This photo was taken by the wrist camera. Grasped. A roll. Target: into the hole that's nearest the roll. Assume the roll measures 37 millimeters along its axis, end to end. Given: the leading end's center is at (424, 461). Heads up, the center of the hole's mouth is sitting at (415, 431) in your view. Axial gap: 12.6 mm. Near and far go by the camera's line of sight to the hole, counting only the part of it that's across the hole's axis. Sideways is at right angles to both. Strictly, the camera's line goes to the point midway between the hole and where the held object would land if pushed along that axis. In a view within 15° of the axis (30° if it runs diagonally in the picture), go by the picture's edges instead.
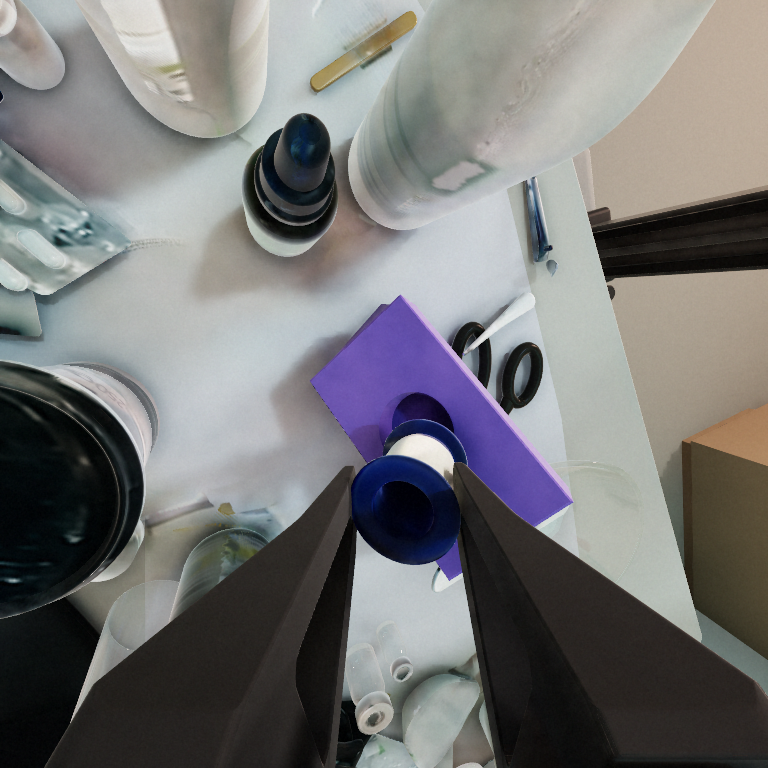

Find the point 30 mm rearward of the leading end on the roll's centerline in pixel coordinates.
(406, 498)

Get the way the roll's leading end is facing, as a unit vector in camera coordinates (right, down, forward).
[0.27, -0.16, 0.95]

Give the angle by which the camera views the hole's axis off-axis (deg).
18°

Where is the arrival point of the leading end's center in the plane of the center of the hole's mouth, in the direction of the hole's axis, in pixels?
(432, 455)

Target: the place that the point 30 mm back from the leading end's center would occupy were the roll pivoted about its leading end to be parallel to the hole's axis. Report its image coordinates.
(396, 480)

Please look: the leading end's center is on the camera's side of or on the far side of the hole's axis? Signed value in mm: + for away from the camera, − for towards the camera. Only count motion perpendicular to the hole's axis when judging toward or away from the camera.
-2.0

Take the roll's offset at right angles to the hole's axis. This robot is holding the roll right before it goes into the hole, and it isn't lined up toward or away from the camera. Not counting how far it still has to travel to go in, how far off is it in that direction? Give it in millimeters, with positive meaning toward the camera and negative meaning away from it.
+2.0 mm

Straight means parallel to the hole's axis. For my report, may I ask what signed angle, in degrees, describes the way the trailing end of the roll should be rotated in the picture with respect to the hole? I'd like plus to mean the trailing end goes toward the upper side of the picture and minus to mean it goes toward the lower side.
+11°

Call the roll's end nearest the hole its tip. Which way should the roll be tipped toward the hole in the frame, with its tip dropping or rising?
dropping
